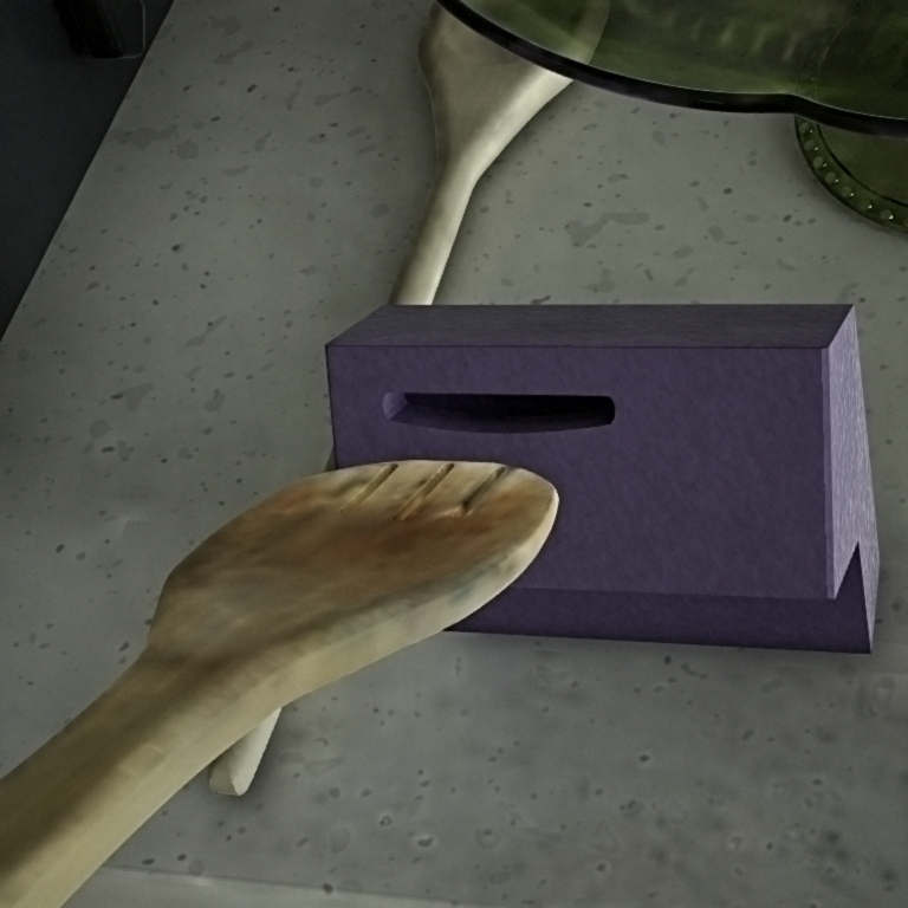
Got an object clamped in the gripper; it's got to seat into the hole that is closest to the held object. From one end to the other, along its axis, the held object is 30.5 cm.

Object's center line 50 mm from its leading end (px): (353, 562)
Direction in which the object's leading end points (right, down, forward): [0.33, -0.30, 0.90]
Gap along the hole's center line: 31.2 mm
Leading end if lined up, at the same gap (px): (449, 460)
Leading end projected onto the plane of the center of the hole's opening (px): (503, 421)
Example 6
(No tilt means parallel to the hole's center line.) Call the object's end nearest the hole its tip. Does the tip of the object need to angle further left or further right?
Further left
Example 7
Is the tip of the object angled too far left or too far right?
Too far right
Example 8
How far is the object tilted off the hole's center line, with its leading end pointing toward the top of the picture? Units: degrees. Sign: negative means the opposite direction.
1
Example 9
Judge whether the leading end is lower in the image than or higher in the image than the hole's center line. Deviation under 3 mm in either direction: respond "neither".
neither
